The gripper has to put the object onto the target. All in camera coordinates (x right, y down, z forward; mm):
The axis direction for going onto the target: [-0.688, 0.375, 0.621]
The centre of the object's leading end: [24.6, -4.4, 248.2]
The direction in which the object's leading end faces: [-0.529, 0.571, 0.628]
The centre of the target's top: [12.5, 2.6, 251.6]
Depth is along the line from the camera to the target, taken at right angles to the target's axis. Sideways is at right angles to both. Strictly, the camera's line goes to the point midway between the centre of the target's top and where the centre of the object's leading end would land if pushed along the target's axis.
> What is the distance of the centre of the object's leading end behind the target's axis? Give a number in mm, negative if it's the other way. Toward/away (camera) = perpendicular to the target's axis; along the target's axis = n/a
+6.0
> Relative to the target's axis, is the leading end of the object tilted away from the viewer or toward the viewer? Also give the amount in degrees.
3° away
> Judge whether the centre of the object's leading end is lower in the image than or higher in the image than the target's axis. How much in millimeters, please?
0.6 mm higher
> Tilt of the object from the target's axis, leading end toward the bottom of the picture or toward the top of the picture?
Down
